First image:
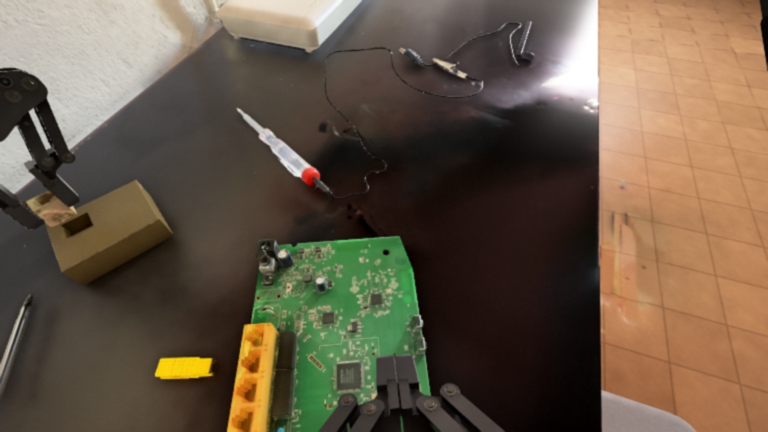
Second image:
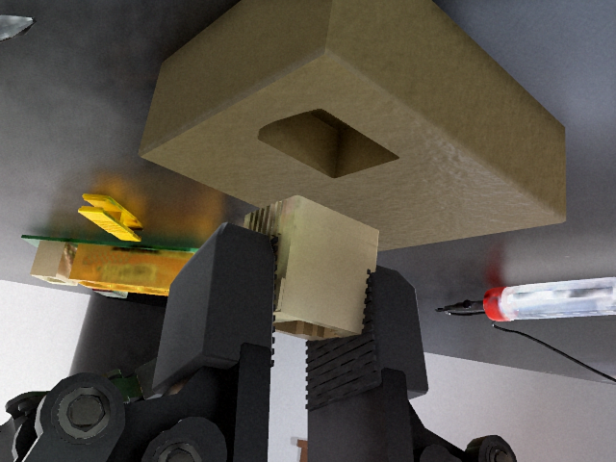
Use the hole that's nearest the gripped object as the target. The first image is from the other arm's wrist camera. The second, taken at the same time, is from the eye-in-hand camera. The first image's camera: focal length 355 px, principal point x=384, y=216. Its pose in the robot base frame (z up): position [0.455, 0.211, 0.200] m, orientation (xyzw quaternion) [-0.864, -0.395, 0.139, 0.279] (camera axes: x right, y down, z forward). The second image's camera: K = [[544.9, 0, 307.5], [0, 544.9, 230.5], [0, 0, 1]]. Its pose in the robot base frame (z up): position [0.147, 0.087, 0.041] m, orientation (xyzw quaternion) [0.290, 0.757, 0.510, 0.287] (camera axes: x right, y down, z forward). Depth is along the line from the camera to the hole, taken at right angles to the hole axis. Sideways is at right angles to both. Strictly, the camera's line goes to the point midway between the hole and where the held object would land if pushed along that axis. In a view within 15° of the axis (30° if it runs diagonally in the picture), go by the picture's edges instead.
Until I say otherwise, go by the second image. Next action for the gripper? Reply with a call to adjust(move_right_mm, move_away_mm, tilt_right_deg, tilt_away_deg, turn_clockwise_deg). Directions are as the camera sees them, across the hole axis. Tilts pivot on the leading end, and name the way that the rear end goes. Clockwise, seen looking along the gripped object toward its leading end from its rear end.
adjust(0.5, 0.0, -1, 2, 3)
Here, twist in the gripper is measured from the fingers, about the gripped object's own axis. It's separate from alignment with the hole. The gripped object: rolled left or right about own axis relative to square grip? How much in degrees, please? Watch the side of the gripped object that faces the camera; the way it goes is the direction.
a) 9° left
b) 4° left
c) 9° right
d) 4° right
c
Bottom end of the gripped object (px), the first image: x=61, y=215
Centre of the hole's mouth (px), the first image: x=75, y=225
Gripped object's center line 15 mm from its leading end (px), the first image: x=43, y=201
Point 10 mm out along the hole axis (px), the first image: x=64, y=217
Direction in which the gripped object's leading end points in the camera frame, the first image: [0.04, 0.61, 0.79]
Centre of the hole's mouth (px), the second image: x=324, y=146
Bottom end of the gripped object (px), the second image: x=310, y=222
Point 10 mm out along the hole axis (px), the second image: x=316, y=205
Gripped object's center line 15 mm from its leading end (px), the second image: x=297, y=322
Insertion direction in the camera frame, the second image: [0.14, -0.94, 0.31]
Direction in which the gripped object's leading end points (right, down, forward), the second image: [0.12, -0.93, 0.34]
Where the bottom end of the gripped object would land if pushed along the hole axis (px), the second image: x=321, y=145
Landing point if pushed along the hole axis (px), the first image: x=75, y=226
